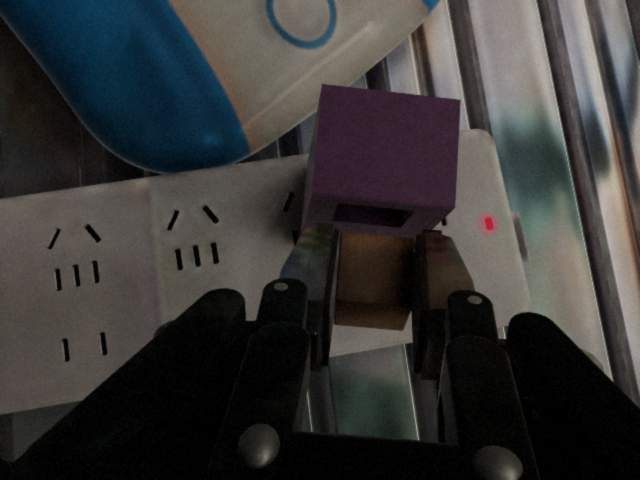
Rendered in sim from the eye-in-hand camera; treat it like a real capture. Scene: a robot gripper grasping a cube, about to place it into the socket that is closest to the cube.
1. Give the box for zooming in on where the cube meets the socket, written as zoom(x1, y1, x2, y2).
zoom(290, 170, 480, 360)
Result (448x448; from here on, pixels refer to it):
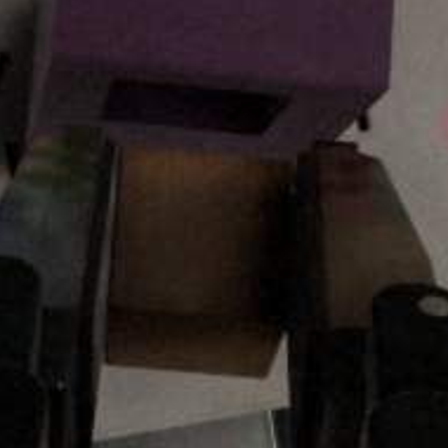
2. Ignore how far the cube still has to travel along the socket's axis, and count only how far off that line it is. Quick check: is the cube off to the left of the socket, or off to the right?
It's off to the right.
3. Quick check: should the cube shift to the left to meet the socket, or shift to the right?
It should shift to the left.
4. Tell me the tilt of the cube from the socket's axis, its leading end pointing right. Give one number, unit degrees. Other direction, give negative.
-1
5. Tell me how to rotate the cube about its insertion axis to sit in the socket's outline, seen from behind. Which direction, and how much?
Clockwise, 5 degrees
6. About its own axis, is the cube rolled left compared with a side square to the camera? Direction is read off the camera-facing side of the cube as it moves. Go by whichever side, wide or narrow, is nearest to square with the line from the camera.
no
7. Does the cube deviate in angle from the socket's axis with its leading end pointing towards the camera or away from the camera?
away
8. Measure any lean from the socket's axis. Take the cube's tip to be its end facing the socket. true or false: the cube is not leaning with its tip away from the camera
false
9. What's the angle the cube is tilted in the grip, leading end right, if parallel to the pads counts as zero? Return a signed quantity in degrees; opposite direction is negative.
0
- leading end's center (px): (200, 188)
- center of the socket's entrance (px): (190, 108)
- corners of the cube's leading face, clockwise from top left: (120, 144), (295, 159), (274, 228), (114, 214)
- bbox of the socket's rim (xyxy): [96, 77, 294, 136]
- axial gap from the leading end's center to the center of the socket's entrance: 10.4 mm
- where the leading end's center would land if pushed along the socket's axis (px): (207, 102)
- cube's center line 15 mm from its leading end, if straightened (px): (191, 315)
